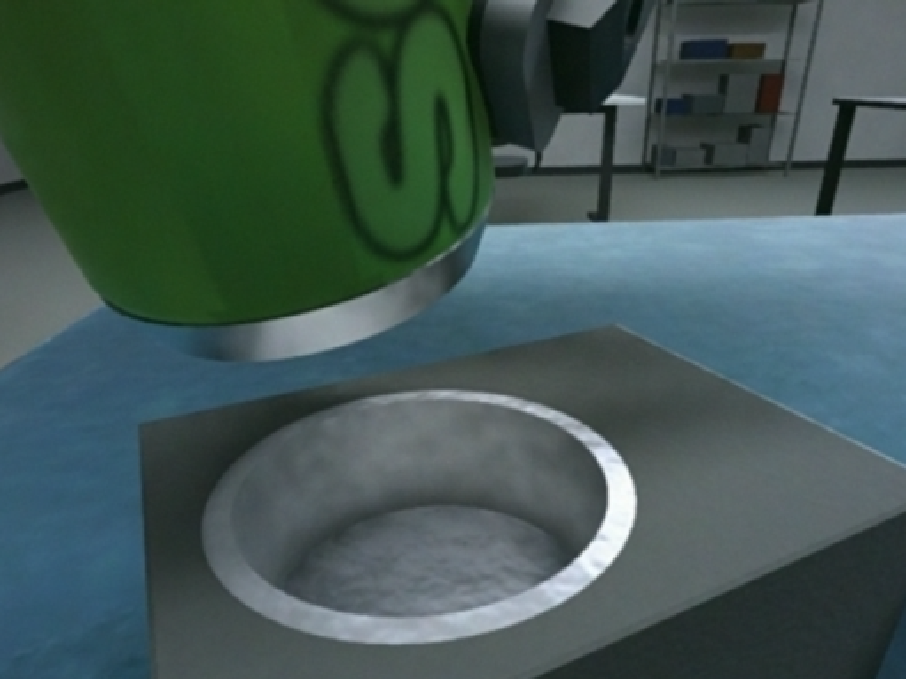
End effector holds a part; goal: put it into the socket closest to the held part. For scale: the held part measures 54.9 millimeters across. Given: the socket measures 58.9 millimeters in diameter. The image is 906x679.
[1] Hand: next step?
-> Tilt the part's top 9.0° right and 11.1° away from the camera, pivoting on its bottom. Shift the part 12.5 mm right and 9.9 mm toward the camera. Then guide it straight in.
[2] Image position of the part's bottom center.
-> (315, 263)
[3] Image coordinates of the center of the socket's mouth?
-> (423, 480)
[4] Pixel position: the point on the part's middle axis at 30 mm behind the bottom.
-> (235, 25)
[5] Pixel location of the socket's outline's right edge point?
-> (596, 458)
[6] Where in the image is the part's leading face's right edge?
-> (479, 228)
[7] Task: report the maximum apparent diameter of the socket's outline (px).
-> 378 px
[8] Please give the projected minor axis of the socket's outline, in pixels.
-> 215 px
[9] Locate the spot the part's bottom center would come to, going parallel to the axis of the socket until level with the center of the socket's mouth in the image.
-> (344, 458)
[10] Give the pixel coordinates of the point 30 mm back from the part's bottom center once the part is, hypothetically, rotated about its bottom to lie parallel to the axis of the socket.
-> (279, 19)
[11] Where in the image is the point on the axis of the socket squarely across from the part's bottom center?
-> (407, 275)
